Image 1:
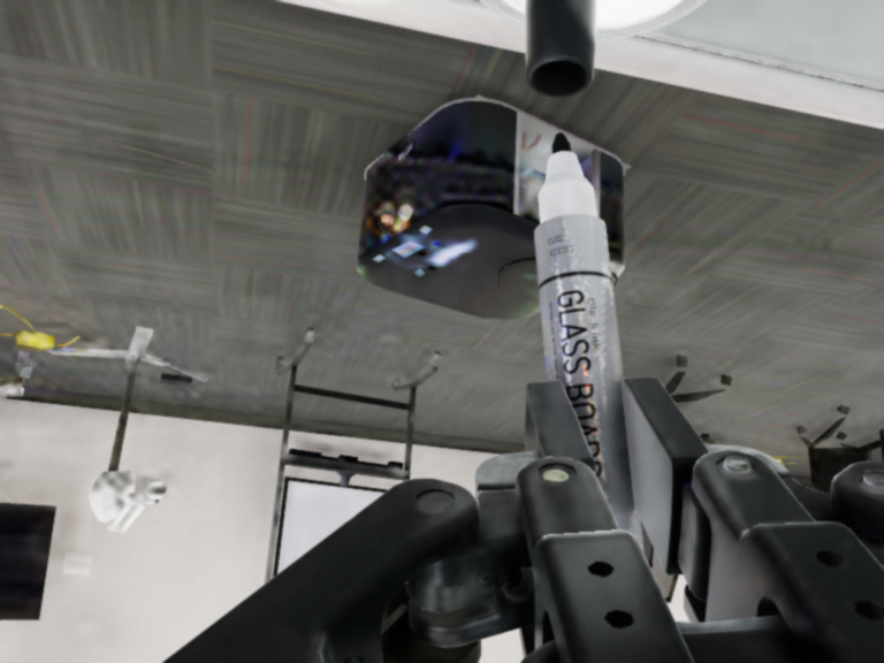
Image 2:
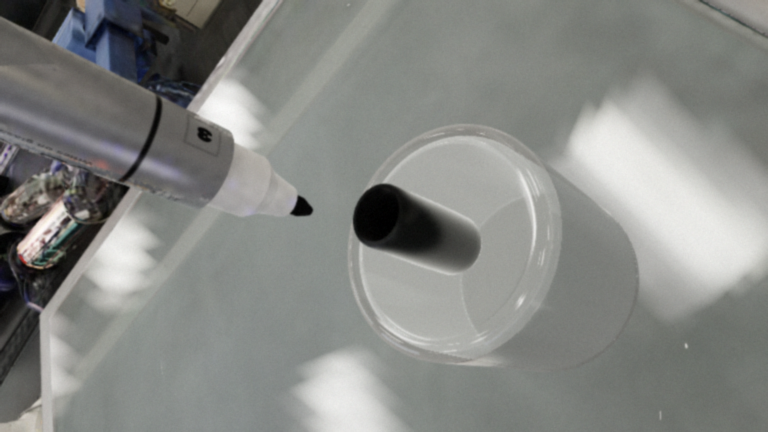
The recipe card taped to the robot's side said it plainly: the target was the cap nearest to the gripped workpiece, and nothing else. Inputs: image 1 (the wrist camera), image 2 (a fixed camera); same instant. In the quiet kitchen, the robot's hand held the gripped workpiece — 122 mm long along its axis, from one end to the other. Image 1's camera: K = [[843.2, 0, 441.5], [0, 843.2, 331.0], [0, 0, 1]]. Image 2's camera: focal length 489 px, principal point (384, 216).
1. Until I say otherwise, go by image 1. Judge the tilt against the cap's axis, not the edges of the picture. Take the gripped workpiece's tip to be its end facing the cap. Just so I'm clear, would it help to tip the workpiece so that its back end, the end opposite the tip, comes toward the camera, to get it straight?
Yes
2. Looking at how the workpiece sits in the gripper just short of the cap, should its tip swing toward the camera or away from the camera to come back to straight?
Its tip should swing 2.0° away from the camera.
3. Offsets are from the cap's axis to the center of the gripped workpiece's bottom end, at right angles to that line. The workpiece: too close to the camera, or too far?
Too close
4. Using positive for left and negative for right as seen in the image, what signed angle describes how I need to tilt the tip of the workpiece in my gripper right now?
-5.9°
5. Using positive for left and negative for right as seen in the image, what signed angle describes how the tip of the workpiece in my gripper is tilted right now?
5.9°
